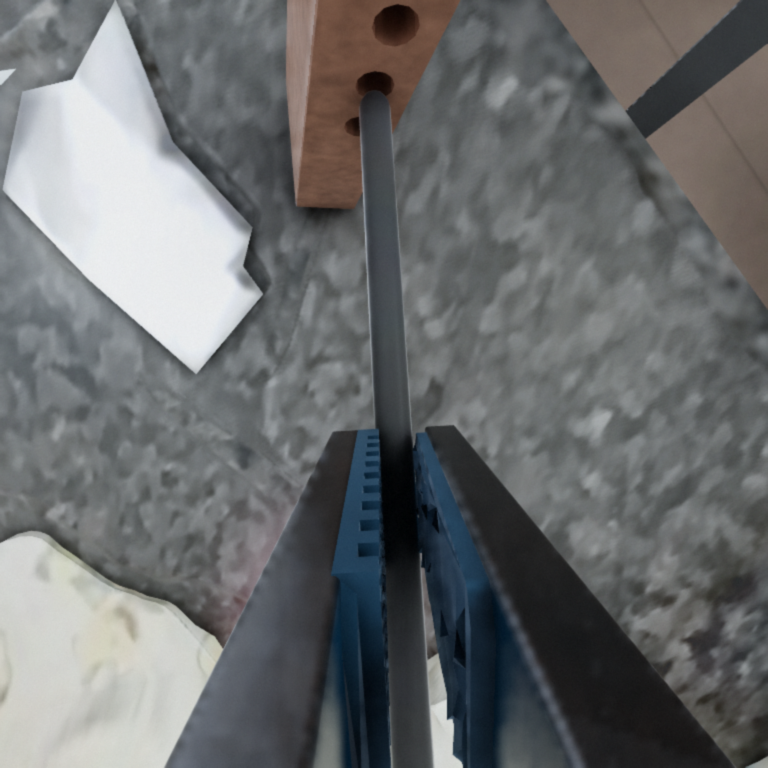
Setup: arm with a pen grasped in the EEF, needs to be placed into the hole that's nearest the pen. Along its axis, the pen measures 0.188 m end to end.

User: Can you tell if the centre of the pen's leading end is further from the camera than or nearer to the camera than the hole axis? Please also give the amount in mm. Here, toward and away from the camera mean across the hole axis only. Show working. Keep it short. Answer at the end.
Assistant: Leading end at (374, 101), hole at (374, 86)
Gap along the axis ≈ 1.6 mm
Pushed straight in, it lands at (373, 94)
Its miss has a component of 8.6 px further from the camera
Scale that way ≈ 2.98 px/mm
Offset = 8.6 / 2.98 = 2.9 mm
So: further, 2.9 mm

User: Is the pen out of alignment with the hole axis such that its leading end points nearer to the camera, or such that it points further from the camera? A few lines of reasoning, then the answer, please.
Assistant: If it were straight, the pen would be seen about 58° from end-on
It's seen about 42° from end-on
Its tail end leans 58 - 42 = 16° nearer to the camera, so its leading end points further from the camera
So: further

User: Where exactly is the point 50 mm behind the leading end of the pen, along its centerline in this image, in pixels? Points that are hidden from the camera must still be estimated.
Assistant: (385, 296)

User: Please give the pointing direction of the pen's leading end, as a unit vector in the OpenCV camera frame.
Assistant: [-0.05, -0.98, 0.18]

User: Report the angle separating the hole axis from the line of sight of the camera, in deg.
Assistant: 56°

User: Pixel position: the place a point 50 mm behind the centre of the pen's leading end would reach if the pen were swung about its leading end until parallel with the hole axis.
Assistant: (386, 311)

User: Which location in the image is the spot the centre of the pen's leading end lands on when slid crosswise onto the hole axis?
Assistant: (375, 93)

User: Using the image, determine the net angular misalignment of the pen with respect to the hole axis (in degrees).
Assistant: 16°
